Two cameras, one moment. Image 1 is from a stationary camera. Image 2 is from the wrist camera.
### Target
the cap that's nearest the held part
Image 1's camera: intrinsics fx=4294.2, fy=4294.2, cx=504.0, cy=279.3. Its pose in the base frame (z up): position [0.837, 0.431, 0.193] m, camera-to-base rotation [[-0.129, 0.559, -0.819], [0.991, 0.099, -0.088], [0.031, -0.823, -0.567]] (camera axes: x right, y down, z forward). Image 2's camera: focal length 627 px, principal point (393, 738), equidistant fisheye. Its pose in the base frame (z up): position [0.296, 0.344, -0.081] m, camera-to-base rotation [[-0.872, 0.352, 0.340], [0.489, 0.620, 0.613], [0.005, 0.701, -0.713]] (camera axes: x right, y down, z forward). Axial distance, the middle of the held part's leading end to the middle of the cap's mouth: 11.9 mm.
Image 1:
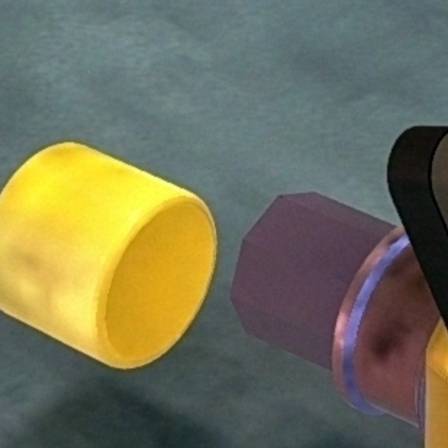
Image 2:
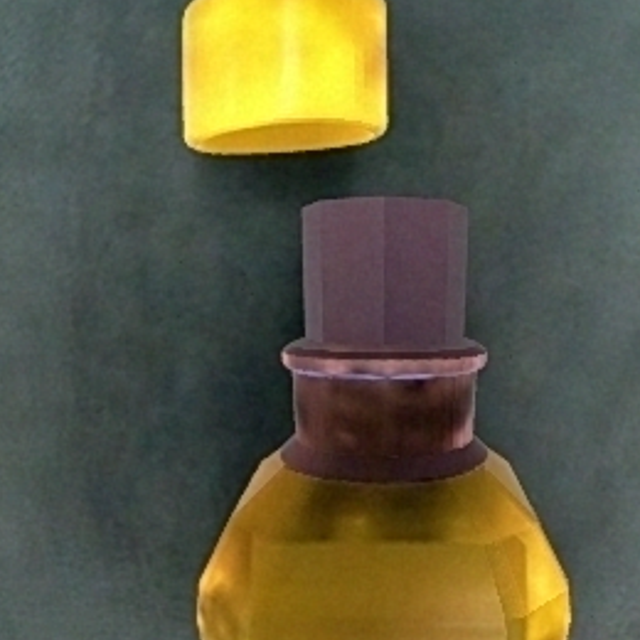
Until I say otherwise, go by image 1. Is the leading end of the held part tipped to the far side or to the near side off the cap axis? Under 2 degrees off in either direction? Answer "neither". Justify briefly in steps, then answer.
Leading end at (279, 261)
20 mm back along its center line: (379, 306)
If it were straight, that would be at (380, 308)
The difference has a component of 1.0 px to the near side
At about 3.28 px/mm, that's 1.0 / 3.28 = 0.3 mm
Its back end leans asin(0.3 / 20) = 1° that way, so its leading end points to the far side
=> neither
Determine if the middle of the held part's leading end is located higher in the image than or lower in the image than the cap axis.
higher
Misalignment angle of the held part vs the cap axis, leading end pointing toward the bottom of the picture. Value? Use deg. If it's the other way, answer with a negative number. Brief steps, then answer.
Leading end at (279, 261)
20 mm back along its center line: (379, 306)
If it were straight, that would be at (380, 308)
The difference has a component of 1.5 px toward the top of the picture
At about 6.53 px/mm, that's 1.5 / 6.53 = 0.2 mm
Its back end leans asin(0.2 / 20) = 1° that way, so its leading end points toward the bottom of the picture
=> +1
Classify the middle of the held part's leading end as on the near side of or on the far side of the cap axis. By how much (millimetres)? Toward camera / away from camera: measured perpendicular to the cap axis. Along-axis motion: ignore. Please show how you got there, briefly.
Image 1: leading end at (279, 261), cap at (159, 282)
Image 2: leading end at (385, 203), cap at (285, 139)
Let g be the gap along the axis, d the offset away from image 1's camera, and s the offset downward in image 1
s ≈ -10.8 mm
In image 1 it looks 15.3 mm out along the axis: 0.84 g + 0.54 d + 0.01 s = 15.3
In image 2 it looks 14.2 mm across the axis (right is positive): 0.83 d - 0.55 s = 14.2
Solving: g = 11.9 mm, d = 10.0 mm
=> 10.0 mm to the far side
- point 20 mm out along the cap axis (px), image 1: (259, 330)
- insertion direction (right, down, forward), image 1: [-0.80, -0.36, 0.48]
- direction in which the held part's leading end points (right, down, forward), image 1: [-0.80, -0.35, 0.49]
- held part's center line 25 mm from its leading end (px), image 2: (384, 355)
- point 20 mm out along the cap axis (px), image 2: (289, 256)
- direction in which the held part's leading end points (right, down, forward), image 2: [0.01, -0.73, -0.69]
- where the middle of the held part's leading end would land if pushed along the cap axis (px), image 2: (385, 132)
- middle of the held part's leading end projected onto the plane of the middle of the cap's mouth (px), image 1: (220, 234)
